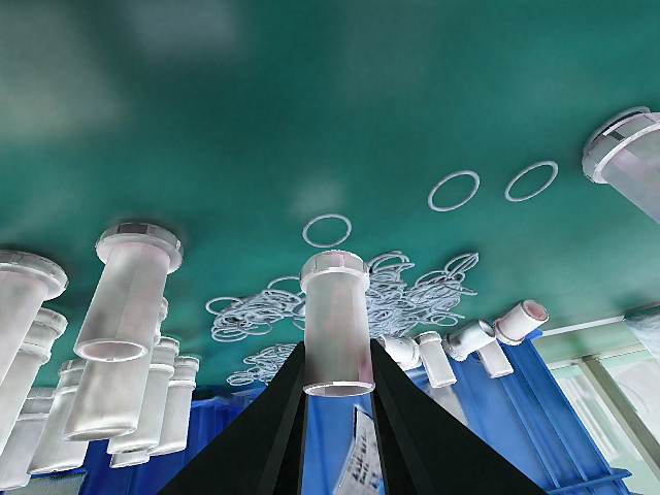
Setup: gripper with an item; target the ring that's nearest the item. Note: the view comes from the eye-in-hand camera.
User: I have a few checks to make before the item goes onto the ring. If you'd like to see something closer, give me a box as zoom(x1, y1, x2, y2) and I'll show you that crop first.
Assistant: zoom(220, 190, 490, 460)
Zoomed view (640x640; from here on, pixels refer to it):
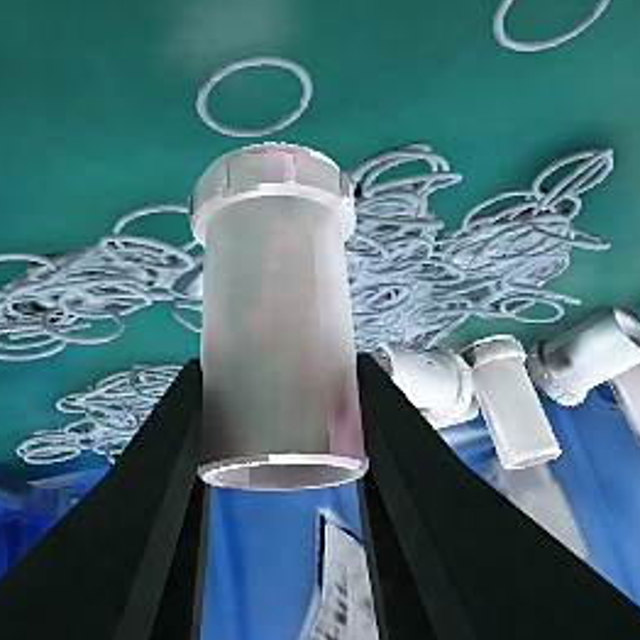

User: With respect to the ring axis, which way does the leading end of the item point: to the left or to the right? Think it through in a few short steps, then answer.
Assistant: Leading end at x=271, y=181
50 mm back along its center line: x=282, y=473
If it were straight, that would be at x=338, y=466
The difference has a component of 55.7 px to the left
At about 6.94 px/mm, that's 55.7 / 6.94 = 8.0 mm
Its tail end leans asin(8.0 / 50) = 9° that way, so its leading end points to the right
Answer: Right
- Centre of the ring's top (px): x=255, y=101
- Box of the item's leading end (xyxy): [201, 140, 341, 216]
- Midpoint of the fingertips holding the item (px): x=280, y=384
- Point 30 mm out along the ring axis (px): x=285, y=226
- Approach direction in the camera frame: [-0.18, -0.78, 0.60]
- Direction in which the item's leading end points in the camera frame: [-0.02, -0.80, 0.60]
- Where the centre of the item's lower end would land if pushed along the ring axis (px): x=254, y=106
